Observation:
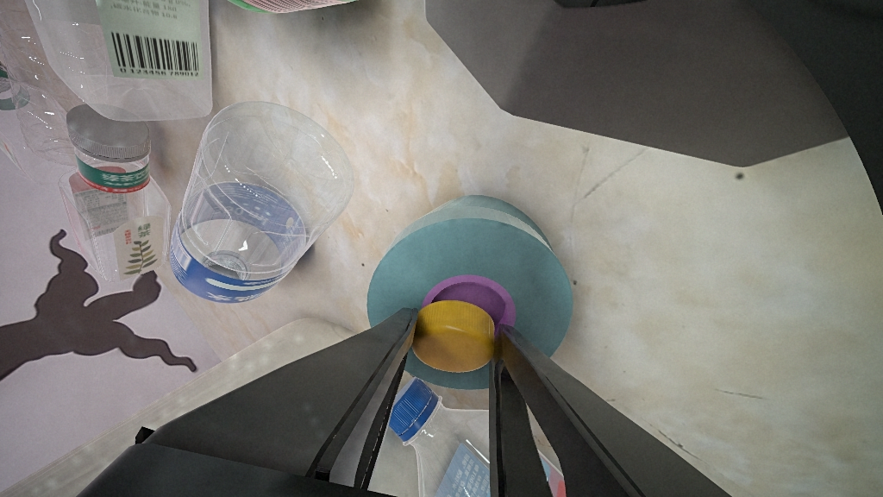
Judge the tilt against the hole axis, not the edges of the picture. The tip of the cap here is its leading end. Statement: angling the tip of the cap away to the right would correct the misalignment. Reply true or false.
false
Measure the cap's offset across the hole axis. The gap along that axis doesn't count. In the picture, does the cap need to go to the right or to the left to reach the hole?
It needs to go to the right.
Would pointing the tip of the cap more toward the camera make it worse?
Yes
